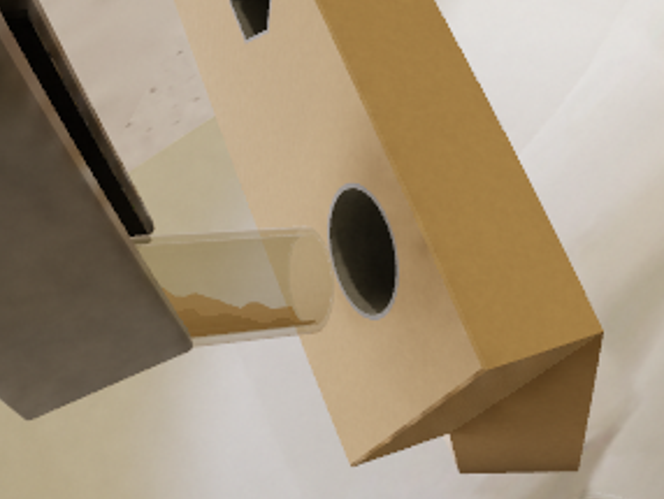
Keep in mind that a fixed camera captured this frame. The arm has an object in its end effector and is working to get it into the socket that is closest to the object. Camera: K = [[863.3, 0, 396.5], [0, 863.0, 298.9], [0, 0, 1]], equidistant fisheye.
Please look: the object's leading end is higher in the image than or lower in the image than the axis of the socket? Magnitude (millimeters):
Lower, 2.9 mm

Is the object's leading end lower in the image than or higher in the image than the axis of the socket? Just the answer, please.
Lower
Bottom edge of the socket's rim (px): (374, 314)

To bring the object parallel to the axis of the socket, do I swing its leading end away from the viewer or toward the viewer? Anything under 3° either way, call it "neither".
neither

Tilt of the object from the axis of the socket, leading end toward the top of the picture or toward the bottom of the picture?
Down

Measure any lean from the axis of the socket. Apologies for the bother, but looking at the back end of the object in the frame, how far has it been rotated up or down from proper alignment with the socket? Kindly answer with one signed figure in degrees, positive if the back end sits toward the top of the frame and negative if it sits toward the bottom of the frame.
+7°
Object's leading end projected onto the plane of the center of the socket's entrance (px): (341, 272)
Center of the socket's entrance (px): (360, 252)
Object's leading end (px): (309, 279)

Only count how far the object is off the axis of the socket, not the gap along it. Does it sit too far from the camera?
Yes.

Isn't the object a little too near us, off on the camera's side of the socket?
No
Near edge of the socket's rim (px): (393, 244)
